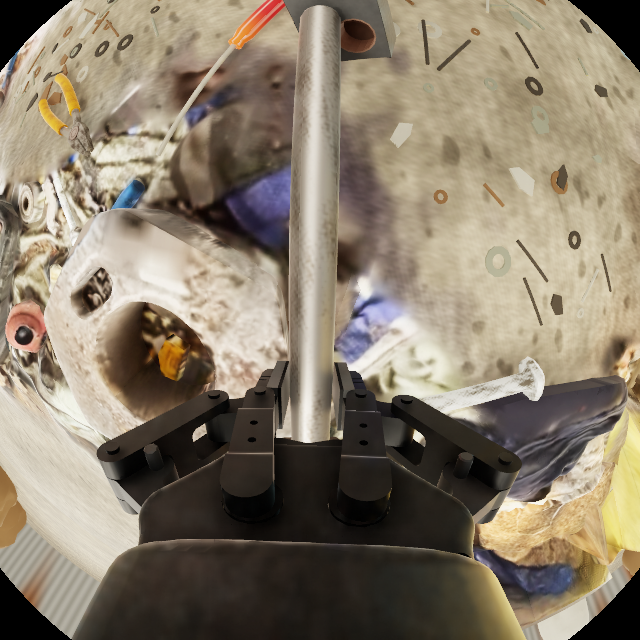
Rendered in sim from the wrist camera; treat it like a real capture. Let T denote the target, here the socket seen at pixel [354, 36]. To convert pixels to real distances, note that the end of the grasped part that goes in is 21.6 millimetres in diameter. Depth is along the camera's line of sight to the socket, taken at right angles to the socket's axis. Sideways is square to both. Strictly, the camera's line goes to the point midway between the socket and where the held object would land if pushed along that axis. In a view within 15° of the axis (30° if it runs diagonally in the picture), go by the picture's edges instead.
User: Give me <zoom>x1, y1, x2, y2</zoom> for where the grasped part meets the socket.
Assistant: <zoom>220, 0, 430, 210</zoom>
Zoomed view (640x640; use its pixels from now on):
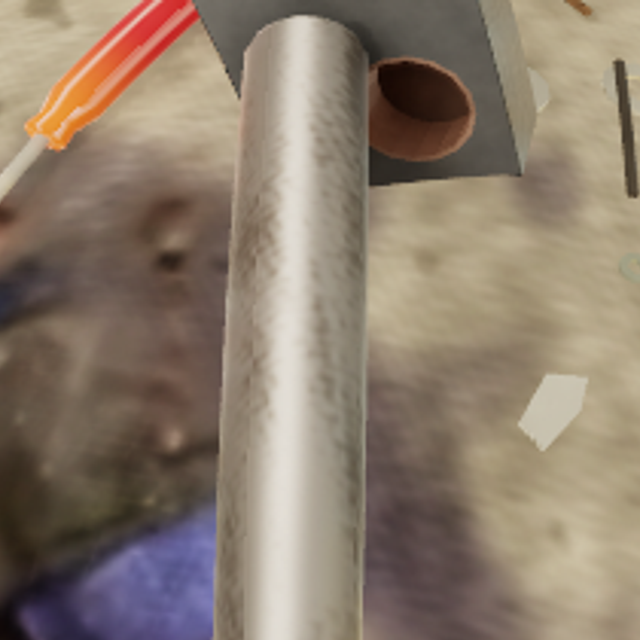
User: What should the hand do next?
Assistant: Tilt the grasped part's rear end 24° left and 18° toward the camera, pivoting on its leading end. Shift the grasped part 2.30 cm right and 0.15 cm away from the camera. Then guide it straight in.
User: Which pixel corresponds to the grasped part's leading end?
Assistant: [306, 50]
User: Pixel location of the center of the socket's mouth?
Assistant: [410, 110]
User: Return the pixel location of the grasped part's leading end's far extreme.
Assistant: [277, 79]
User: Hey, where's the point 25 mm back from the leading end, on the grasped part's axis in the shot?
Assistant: [303, 136]
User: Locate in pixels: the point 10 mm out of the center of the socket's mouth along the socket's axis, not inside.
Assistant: [401, 124]
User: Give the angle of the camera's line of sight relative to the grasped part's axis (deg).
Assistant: 43
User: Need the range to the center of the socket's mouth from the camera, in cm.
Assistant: 19.3 cm
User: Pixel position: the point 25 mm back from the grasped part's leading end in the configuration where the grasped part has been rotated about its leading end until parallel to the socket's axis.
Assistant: [266, 86]
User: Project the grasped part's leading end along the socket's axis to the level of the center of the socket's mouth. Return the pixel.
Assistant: [314, 43]
